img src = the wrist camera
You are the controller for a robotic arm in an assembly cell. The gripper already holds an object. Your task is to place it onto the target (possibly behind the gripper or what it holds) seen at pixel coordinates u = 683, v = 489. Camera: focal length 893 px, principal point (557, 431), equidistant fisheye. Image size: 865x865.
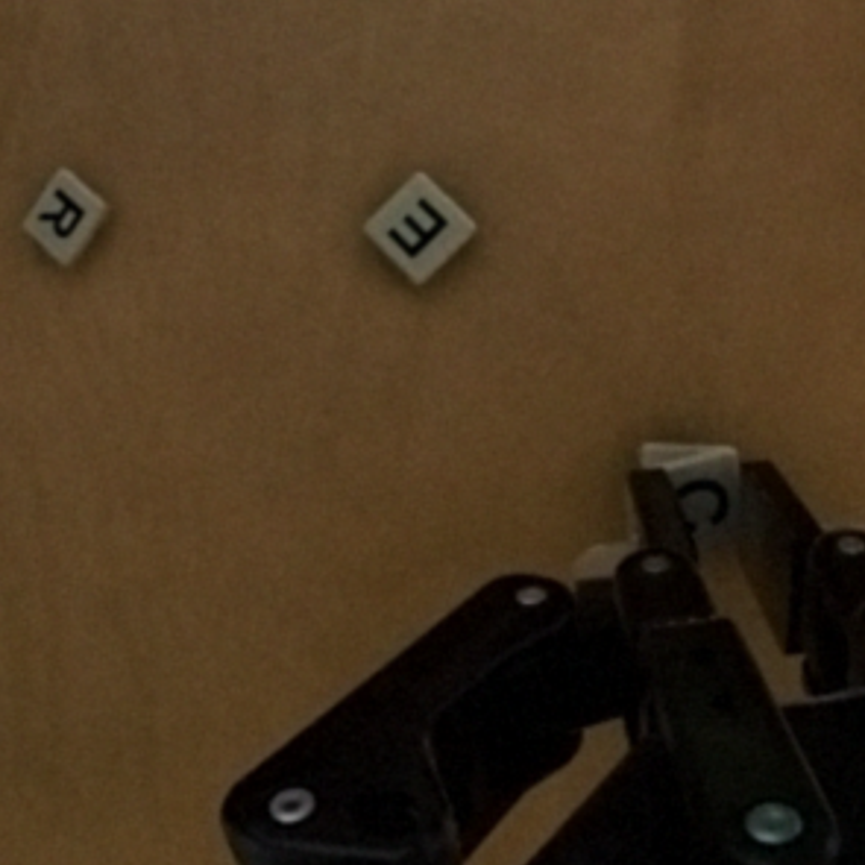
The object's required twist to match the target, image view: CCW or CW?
CW

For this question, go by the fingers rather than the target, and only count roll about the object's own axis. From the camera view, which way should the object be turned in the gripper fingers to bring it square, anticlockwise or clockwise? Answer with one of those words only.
clockwise

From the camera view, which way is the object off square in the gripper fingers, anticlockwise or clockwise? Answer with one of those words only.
anticlockwise

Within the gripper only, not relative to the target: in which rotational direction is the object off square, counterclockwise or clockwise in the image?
Counterclockwise
